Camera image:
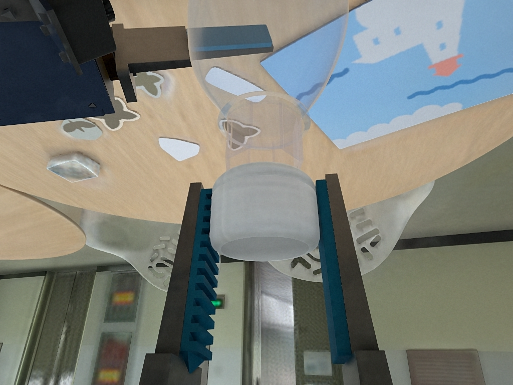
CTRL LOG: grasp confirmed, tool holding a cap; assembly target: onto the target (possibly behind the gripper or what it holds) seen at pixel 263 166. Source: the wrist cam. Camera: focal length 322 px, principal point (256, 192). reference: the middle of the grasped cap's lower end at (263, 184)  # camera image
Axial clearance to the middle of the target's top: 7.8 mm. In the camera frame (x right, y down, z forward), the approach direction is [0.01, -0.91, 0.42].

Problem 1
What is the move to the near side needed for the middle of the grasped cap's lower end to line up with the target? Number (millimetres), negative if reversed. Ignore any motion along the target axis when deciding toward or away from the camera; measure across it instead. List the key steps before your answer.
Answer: Leading end at (263, 184), target at (263, 166)
Gap along the axis ≈ 7.8 mm
Pushed straight on, it lands at (263, 163)
Its miss has a component of 2.9 px to the near side
Scale that way ≈ 1.47 px/mm
Offset = 2.9 / 1.47 = 2.0 mm
=> -2.0

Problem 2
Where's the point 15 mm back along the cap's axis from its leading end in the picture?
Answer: (264, 228)

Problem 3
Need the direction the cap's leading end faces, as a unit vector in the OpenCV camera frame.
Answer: [-0.01, -0.90, 0.43]
